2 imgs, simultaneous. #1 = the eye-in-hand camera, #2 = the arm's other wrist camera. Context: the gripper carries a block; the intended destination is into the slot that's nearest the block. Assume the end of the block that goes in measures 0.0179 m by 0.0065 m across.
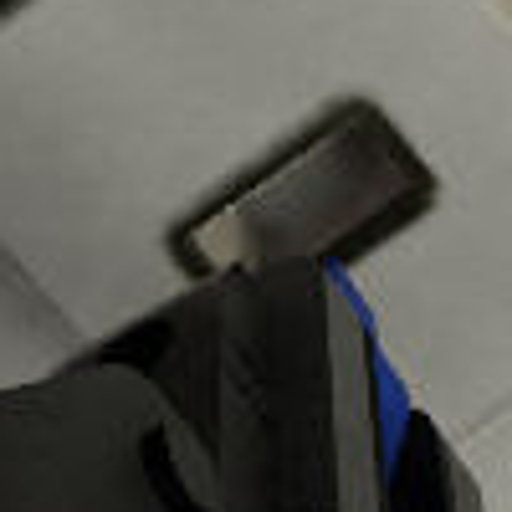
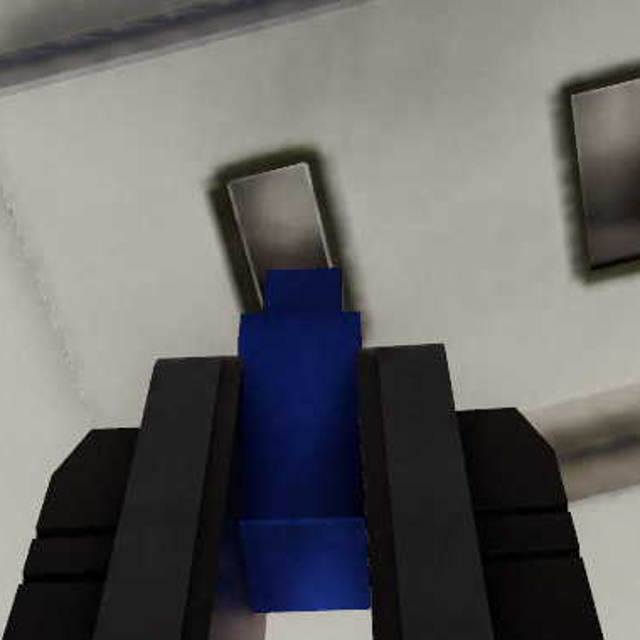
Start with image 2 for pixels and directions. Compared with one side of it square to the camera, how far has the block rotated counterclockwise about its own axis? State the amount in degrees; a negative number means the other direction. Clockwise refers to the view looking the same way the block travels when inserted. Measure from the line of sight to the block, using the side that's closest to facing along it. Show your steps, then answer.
Across its leading end, its midline runs from (276, 355) to (347, 351)
Square to the camera, that would run from (275, 352) to (347, 354)
So it's rolled about 6° counterclockwise
Answer: 6
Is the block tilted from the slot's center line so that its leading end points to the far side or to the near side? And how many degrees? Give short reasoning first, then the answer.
Leading end at (311, 353)
20 mm back along its center line: (308, 508)
If it were straight, that would be at (343, 480)
The difference has a component of 21.6 px to the far side
At about 10.87 px/mm, that's 21.6 / 10.87 = 2.0 mm
Its tail end leans asin(2.0 / 20) = 6° that way, so its leading end points to the near side
Answer: 6° to the near side
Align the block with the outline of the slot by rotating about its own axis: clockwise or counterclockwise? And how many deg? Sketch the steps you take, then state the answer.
Across its leading end, its midline runs from (276, 355) to (347, 351)
Matched to the slot, that would run from (276, 359) to (347, 347)
So it's rolled about 8° clockwise
Answer: 8° counterclockwise
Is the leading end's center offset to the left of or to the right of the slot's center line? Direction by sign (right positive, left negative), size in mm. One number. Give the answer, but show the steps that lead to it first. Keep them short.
Leading end at (311, 353), slot at (290, 261)
Gap along the axis ≈ 20.4 mm
Pushed straight in, it lands at (288, 261)
Its miss has a component of 1.8 px left
Scale that way ≈ 9.62 px/mm
Offset = 1.8 / 9.62 = 0.2 mm
Answer: -0.2
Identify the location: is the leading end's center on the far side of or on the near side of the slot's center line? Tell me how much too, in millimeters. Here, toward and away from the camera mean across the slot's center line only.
0.1 mm to the near side
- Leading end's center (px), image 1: (259, 341)
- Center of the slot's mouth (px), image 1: (298, 215)
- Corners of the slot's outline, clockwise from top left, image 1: (182, 237), (353, 117), (416, 192), (244, 310)
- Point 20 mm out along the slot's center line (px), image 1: (260, 336)
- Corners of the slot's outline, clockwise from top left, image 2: (226, 184), (310, 163), (349, 333), (272, 352)
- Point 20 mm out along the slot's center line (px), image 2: (313, 352)
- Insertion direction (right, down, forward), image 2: [-0.14, -0.51, 0.85]
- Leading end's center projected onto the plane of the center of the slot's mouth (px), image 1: (298, 217)
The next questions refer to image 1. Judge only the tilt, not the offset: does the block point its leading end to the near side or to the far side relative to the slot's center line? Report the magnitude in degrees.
0°
